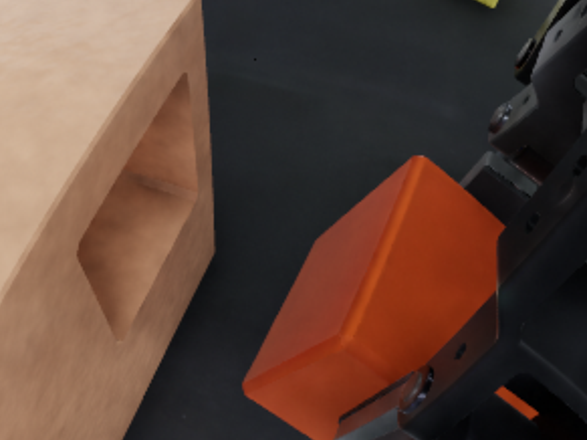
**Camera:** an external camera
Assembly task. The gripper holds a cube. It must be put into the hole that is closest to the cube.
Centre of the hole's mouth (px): [150, 216]
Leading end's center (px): [324, 275]
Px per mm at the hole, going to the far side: 1.4
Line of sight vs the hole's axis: 71°
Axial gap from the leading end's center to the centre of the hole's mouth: 41.3 mm
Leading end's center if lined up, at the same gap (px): [322, 281]
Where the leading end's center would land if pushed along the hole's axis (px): [150, 210]
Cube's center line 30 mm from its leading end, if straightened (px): [450, 334]
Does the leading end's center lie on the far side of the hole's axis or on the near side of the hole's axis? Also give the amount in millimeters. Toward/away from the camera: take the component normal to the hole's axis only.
Near side, 1.7 mm
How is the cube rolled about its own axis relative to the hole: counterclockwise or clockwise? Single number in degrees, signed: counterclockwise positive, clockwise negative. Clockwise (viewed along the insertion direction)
-3
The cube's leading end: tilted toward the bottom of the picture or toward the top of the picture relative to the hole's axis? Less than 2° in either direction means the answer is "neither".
Up
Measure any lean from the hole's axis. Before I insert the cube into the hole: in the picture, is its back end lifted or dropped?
Dropped
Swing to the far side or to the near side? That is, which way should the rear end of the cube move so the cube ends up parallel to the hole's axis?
Near side
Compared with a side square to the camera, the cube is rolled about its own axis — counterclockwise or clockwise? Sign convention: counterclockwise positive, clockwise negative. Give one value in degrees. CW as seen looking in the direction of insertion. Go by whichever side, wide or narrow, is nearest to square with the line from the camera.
-34
